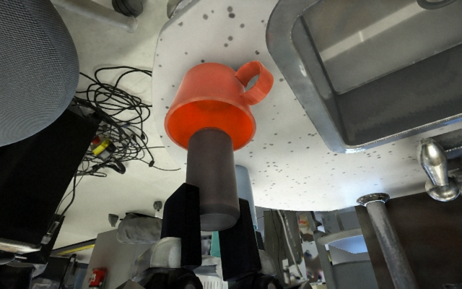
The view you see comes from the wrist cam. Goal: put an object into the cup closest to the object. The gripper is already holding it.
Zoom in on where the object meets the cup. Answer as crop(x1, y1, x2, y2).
crop(110, 40, 320, 250)
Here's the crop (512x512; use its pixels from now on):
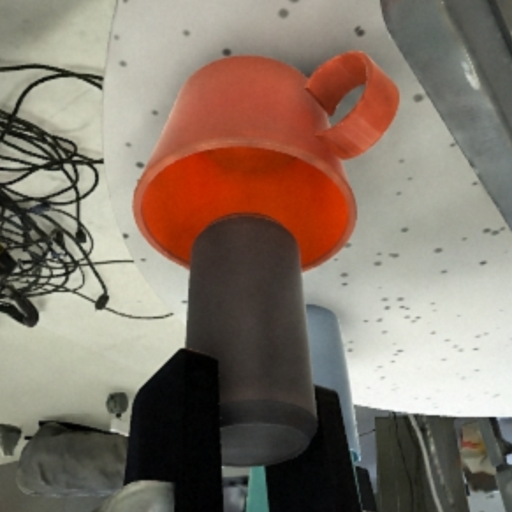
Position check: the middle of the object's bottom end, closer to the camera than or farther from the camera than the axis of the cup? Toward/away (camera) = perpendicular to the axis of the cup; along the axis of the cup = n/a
Farther
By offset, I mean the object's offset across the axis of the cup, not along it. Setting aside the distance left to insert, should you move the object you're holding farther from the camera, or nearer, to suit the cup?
Nearer
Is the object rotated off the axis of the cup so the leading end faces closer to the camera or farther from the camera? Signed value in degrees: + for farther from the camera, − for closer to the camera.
5
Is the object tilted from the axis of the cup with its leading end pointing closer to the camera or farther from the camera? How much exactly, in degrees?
5° farther
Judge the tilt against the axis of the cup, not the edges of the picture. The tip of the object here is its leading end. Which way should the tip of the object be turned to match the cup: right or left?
Right
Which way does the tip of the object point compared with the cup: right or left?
Left
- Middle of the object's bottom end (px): (245, 243)
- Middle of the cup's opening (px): (246, 222)
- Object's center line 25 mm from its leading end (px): (247, 324)
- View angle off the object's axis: 49°
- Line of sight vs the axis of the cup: 52°
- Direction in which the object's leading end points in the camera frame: [-0.08, -0.77, 0.64]
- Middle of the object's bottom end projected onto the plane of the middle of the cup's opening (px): (246, 228)
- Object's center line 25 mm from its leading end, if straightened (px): (241, 329)
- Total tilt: 6°
